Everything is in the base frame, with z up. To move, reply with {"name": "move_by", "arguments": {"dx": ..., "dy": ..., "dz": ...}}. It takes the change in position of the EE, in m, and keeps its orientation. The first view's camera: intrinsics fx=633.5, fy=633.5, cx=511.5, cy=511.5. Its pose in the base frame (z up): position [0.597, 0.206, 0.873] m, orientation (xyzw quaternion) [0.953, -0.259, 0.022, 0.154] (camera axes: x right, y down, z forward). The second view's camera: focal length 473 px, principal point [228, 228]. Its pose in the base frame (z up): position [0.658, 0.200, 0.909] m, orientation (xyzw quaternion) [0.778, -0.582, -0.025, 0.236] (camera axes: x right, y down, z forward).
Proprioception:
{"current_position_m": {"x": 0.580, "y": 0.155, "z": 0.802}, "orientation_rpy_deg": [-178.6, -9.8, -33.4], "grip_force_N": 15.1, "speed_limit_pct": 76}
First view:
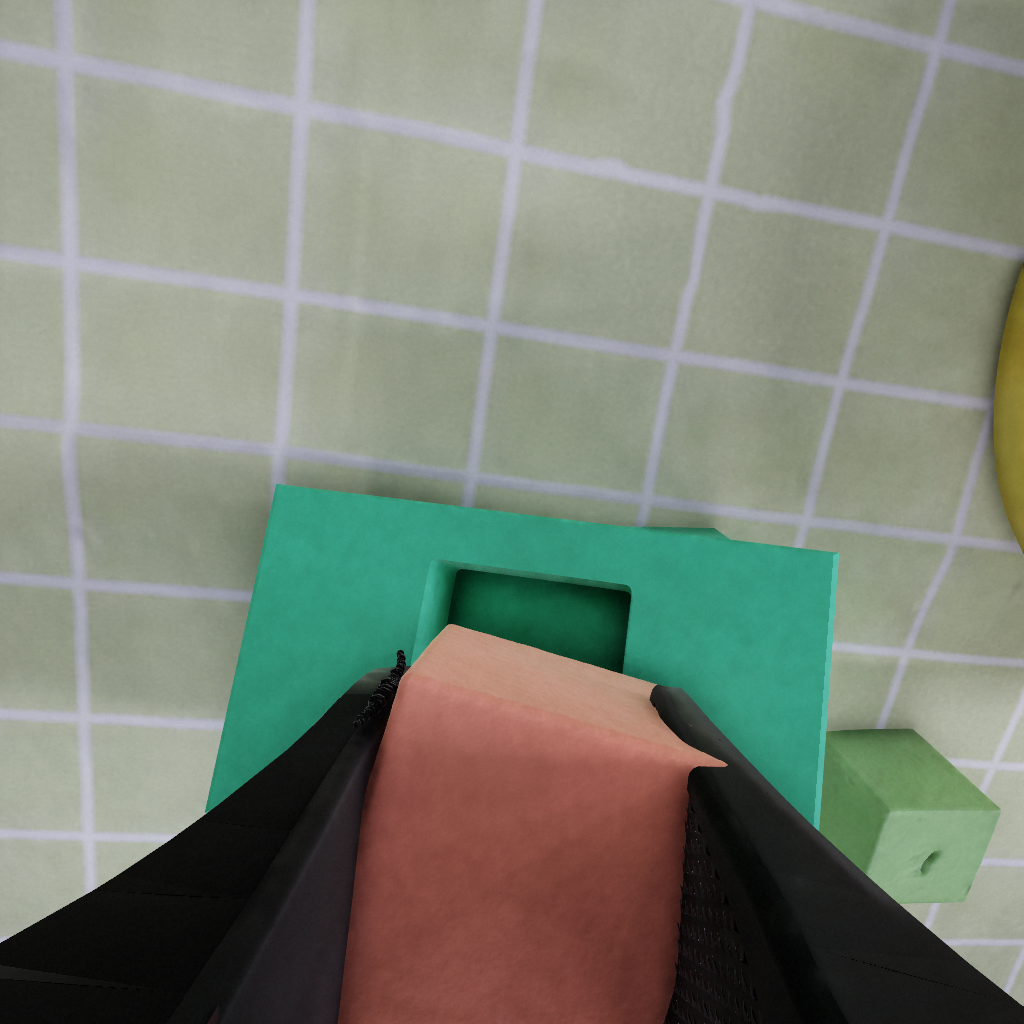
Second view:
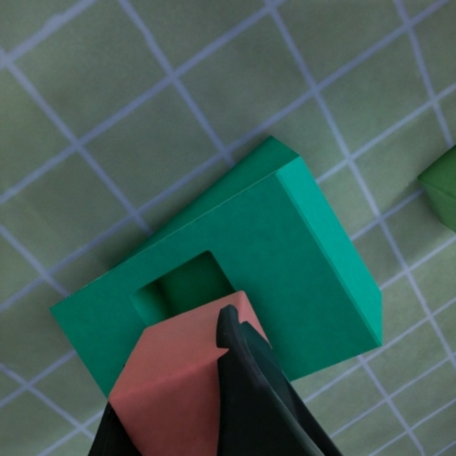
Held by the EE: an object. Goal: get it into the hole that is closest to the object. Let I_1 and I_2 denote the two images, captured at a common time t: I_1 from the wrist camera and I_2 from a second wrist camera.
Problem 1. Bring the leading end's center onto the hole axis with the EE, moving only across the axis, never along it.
{"name": "move_by", "arguments": {"dx": 0.003, "dy": 0.010, "dz": -0.006}}

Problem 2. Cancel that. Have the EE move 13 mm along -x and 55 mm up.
{"name": "move_by", "arguments": {"dx": -0.013, "dy": 0.000, "dz": 0.055}}

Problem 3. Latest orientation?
[-178.6, -9.8, -33.4]
